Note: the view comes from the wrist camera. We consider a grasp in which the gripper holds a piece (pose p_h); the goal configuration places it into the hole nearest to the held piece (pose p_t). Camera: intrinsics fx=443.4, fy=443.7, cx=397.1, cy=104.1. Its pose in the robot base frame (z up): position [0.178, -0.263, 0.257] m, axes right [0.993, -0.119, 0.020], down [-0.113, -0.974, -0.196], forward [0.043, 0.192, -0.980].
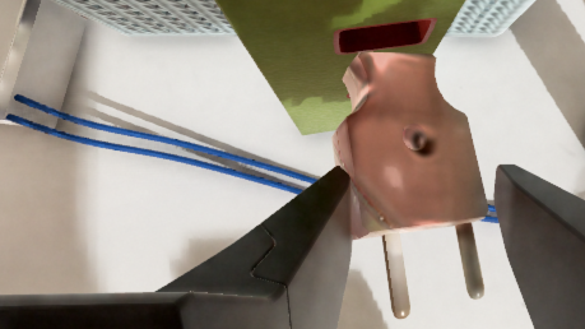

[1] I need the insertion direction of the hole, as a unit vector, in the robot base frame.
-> [-0.06, 1.00, 0.00]
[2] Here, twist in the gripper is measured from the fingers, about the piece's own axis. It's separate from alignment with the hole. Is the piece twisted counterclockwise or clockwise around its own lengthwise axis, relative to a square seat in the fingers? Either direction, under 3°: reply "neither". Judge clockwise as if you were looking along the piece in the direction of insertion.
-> Clockwise
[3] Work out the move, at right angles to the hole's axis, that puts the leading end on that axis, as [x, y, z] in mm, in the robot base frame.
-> [0.2, 0.0, -0.4]
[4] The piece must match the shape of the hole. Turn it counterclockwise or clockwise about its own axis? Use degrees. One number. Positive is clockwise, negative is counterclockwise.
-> -16
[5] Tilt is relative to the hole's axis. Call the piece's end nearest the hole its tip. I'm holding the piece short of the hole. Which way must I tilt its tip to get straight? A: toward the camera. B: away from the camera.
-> A
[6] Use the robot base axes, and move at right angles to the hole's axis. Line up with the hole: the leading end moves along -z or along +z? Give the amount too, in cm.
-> 0.0 cm
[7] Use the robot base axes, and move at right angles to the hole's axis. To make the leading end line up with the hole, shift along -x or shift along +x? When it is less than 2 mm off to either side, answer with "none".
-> none
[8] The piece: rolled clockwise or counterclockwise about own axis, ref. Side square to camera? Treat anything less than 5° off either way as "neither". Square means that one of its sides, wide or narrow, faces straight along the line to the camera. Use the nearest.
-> Clockwise
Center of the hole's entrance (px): (383, 37)
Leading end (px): (387, 63)
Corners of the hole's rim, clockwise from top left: (338, 31), (433, 19), (421, 43), (339, 54)
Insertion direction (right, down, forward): [-0.18, -0.97, 0.19]
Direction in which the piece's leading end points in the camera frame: [-0.17, -0.92, 0.36]
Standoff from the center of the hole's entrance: 0.7 cm
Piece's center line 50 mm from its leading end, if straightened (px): (423, 261)
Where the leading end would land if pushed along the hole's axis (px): (382, 37)
